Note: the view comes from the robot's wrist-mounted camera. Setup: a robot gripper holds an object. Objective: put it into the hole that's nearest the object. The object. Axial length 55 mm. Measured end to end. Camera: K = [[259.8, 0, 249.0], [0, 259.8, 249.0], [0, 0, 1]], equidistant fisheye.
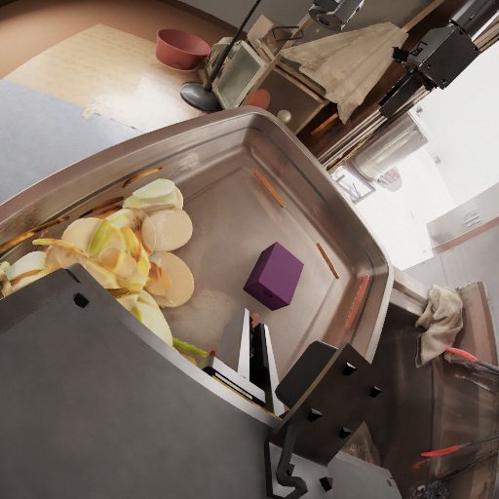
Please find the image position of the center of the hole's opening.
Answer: (267, 294)
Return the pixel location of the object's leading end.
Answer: (257, 313)
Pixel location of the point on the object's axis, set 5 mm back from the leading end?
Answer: (254, 319)
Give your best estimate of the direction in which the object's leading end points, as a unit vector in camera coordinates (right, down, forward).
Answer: [0.43, -0.66, 0.61]
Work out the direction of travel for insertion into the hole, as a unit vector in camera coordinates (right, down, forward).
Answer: [0.38, -0.69, 0.62]
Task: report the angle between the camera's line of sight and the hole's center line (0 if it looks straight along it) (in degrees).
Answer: 59
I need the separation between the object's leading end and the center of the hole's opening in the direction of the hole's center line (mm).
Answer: 21.8
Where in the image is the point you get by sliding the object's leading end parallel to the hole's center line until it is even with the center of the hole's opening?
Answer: (267, 290)
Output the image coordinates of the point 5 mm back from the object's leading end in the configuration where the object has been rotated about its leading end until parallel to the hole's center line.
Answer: (254, 319)
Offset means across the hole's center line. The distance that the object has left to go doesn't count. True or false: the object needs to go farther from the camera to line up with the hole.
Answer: True
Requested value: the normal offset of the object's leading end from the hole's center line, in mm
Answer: 5.2
